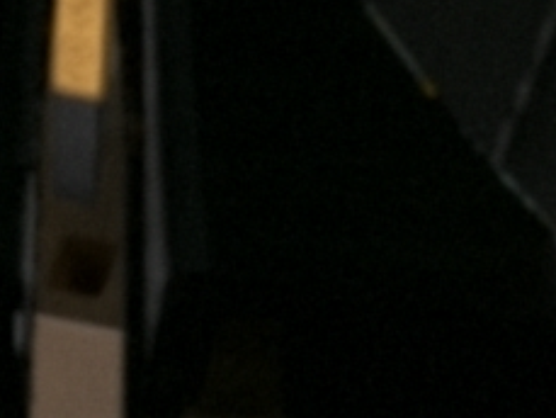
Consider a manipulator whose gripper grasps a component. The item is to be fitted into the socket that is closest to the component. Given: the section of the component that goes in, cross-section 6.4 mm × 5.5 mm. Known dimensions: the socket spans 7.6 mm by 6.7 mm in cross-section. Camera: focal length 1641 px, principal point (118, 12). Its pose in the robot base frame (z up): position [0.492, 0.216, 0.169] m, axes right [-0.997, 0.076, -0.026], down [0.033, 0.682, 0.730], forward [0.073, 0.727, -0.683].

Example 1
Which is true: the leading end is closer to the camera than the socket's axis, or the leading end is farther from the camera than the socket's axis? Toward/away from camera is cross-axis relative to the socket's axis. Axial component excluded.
farther
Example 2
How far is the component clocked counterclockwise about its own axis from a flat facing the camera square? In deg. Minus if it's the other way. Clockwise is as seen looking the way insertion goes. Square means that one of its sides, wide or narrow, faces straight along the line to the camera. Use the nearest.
-13
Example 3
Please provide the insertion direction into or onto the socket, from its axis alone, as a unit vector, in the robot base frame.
[0.00, 1.00, 0.00]
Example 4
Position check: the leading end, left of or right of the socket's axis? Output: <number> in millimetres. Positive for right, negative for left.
1.2
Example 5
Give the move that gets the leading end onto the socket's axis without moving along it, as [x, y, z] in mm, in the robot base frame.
[0.3, 0.0, 5.2]
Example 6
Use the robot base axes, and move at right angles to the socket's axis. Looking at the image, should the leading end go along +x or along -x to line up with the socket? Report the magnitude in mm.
0.3 mm +x
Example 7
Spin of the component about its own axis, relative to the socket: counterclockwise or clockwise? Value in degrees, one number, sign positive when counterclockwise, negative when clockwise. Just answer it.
2
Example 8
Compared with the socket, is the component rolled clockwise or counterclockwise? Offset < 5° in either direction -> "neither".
neither
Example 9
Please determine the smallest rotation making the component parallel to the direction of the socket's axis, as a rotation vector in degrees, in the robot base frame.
[-1, 0, 7]
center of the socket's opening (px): (81, 265)
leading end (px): (79, 183)
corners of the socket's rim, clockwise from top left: (62, 232), (119, 243), (101, 299), (42, 288)
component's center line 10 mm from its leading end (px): (82, 124)
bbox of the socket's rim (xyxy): [42, 232, 119, 299]
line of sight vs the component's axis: 39°
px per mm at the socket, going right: 9.0
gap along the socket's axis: 8.0 mm
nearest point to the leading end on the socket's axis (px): (74, 222)
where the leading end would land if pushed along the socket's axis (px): (86, 226)
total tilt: 7°
